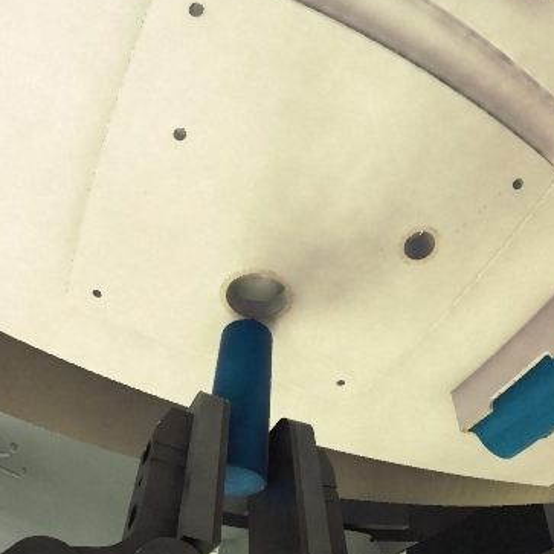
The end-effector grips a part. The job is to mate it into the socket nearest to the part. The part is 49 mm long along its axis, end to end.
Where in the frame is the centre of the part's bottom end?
(247, 337)

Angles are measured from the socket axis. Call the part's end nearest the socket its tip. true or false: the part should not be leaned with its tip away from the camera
true

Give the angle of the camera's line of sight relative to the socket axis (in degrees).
42.1°

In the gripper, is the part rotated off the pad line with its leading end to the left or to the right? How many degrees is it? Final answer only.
right, 1.4°

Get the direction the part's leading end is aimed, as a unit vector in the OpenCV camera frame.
[0.09, -0.51, 0.85]

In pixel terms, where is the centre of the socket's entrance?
(256, 297)

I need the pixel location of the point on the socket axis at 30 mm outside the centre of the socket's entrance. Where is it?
(248, 378)

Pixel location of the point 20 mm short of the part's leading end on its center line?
(242, 387)

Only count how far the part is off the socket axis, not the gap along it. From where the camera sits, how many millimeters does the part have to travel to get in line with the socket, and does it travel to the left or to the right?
1.6 mm, to the right

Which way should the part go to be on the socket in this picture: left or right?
right

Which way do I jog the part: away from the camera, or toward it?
toward

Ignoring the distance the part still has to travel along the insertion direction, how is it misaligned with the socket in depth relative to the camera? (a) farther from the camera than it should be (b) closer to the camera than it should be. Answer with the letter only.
a

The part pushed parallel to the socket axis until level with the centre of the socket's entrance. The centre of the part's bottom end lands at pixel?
(248, 324)
